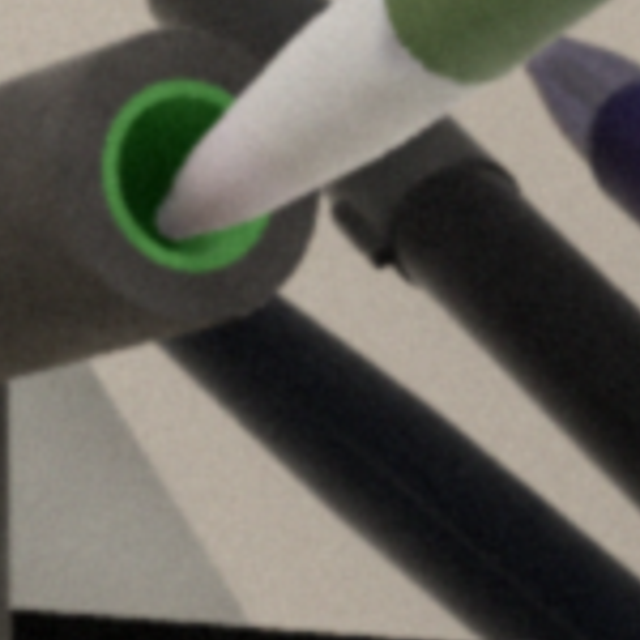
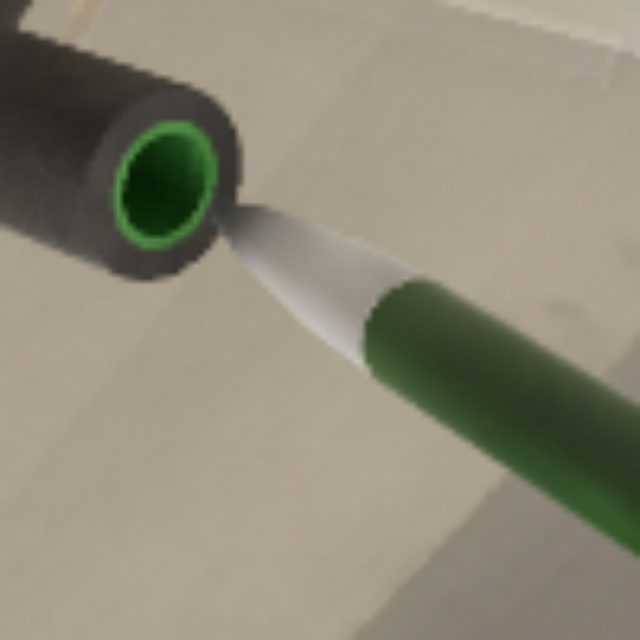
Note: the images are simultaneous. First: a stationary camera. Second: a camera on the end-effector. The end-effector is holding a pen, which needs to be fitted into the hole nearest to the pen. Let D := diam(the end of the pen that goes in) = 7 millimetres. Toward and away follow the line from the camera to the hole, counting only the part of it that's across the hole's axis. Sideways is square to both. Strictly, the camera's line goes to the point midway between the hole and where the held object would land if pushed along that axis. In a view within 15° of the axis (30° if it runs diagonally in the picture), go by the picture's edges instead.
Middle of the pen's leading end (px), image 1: [163, 228]
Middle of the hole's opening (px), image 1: [189, 175]
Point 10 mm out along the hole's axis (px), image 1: [275, 148]
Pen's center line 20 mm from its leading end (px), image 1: [342, 93]
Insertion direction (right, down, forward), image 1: [-0.37, 0.17, 0.91]
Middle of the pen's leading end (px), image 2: [218, 209]
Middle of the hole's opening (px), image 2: [165, 184]
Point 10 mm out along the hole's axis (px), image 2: [243, 213]
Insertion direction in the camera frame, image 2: [-0.74, -0.15, 0.65]
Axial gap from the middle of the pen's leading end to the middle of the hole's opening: 2.3 mm
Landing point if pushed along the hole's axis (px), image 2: [201, 203]
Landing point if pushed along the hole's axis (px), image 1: [144, 234]
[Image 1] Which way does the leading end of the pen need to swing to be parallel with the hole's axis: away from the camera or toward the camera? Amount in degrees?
5 degrees away
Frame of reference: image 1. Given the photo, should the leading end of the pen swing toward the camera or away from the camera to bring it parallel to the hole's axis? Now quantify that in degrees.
5 degrees away
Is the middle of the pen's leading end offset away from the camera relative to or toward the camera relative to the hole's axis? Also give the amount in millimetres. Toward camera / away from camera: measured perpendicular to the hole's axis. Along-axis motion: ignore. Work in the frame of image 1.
3.8 mm toward
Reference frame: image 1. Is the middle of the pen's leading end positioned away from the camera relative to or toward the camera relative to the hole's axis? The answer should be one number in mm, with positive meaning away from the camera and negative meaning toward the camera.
-3.8
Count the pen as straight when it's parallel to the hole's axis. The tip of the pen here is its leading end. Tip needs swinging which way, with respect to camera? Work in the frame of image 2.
Toward the camera.
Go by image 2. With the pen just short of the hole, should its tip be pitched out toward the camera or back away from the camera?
Out toward the camera
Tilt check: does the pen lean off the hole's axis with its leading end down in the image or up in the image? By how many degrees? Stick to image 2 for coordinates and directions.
6 degrees up
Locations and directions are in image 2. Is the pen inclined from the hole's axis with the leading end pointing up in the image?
Yes
